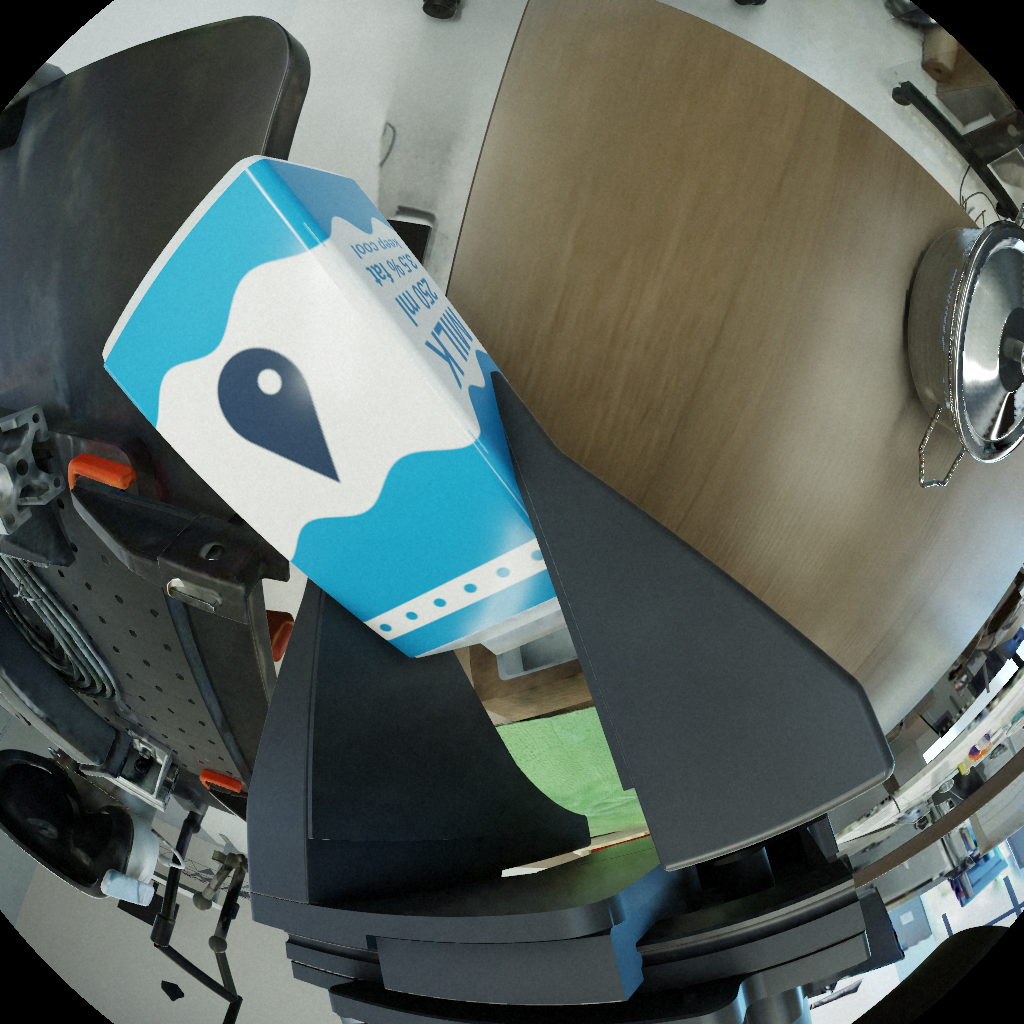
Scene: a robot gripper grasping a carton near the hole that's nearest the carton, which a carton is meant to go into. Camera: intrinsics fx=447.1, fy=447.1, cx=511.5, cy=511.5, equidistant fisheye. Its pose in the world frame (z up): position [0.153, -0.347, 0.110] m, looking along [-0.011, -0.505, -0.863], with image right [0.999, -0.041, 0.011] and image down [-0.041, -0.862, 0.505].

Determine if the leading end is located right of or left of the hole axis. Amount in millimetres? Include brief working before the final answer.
Leading end at [561, 626], hole at [564, 629]
Gap along the axis ≈ 14.3 mm
Pushed straight in, it lands at [577, 644]
Its miss has a component of 11.3 px right
Scale that way ≈ 3.5 px/mm
Offset = 11.3 / 3.5 = 3.2 mm
Answer: 3.2 mm right
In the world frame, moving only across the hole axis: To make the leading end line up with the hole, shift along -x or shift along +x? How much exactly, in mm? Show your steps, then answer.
Move right ≈ -3.2 mm, along [0.93, 0.33, 0.16]
Move down in the image ≈ -5.3 mm, along [-0.03, -0.38, 0.92]
x: -3.2 × 0.93 + -5.3 × -0.03 = -2.8 mm
Answer: 2.8 mm -x
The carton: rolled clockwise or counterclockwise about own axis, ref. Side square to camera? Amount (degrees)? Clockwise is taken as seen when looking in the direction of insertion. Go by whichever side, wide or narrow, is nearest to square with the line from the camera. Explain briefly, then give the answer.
Across its leading end, its midline runs from [498, 653] to [630, 595]
Square to the camera, that would run from [505, 677] to [615, 574]
So it's rolled about 26° clockwise
Answer: 26° clockwise
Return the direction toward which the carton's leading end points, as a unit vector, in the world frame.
[0.51, -0.85, -0.10]
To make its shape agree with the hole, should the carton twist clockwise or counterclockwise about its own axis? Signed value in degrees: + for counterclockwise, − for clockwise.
0
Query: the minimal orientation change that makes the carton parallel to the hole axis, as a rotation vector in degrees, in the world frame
[12, 8, -8]
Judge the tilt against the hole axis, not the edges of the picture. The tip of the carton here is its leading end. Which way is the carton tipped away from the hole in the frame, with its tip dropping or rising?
dropping
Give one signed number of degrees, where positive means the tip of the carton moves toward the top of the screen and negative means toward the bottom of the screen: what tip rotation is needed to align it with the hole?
13
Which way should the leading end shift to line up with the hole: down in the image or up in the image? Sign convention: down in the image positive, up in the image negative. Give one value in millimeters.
-5.3
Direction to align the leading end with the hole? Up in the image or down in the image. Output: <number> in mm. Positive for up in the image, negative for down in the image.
+5.3
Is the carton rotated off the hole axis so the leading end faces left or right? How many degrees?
10° right
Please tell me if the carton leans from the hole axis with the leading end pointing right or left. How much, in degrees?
10° right
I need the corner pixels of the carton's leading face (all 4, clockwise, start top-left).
[498, 648], [628, 590], [631, 600], [498, 658]
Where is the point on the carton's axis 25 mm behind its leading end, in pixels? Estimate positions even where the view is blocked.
[504, 566]
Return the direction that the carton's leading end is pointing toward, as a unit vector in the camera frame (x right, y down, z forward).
[0.55, 0.67, 0.51]
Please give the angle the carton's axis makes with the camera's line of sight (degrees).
44
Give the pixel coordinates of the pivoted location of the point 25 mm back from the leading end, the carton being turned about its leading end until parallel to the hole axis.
[523, 583]
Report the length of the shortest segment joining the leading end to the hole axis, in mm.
6.2
